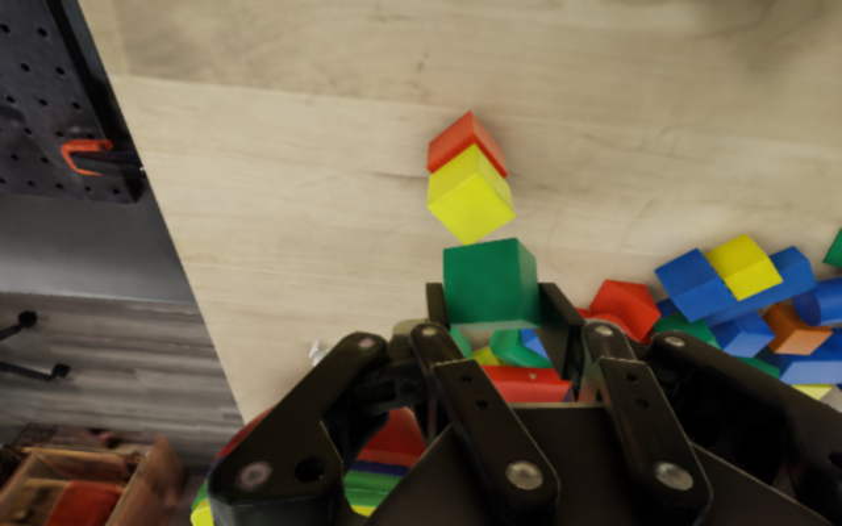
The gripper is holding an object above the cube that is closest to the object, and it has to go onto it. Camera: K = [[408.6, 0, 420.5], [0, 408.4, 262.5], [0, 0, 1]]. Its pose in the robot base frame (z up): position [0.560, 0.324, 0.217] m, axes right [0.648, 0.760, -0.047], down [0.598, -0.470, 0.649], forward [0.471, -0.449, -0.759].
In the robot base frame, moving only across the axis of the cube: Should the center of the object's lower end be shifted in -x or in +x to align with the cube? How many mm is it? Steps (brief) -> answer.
Move right ≈ -6.2 mm, along [0.50, 0.86, 0.00]
Move away from the camera ≈ -0.3 mm, along [0.86, -0.50, 0.00]
x: -6.2 × 0.5 + -0.3 × 0.86 = -3.4 mm
Final answer: 3.4 mm -x
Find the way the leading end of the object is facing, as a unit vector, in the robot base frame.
[-0.46, 0.33, -0.82]
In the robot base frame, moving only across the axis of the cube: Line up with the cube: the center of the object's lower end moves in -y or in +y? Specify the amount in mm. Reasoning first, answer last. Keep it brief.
Move right ≈ -6.2 mm, along [0.50, 0.86, 0.00]
Move away from the camera ≈ -0.3 mm, along [0.86, -0.50, 0.00]
y: -6.2 × 0.86 + -0.3 × -0.5 = -5.2 mm
Final answer: 5.2 mm -y
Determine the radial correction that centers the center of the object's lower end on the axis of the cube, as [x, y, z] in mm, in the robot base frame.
[-3.4, -5.2, 0.0]
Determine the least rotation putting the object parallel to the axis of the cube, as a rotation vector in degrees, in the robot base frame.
[-20, -28, 0]
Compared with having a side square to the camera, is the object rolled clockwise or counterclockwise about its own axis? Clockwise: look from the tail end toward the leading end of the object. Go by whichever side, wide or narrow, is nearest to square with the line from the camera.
counterclockwise
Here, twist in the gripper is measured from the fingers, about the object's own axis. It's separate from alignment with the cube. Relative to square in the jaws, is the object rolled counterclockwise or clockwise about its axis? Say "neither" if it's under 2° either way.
counterclockwise
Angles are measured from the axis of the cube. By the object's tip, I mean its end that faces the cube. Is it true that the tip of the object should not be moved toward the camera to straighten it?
Yes
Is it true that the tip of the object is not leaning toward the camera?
No
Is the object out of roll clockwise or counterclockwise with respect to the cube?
clockwise
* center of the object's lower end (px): (490, 252)
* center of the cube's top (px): (471, 212)
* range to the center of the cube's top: 18.9 cm
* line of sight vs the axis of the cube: 34°
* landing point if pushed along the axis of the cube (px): (485, 211)
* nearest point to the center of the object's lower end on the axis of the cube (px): (475, 253)
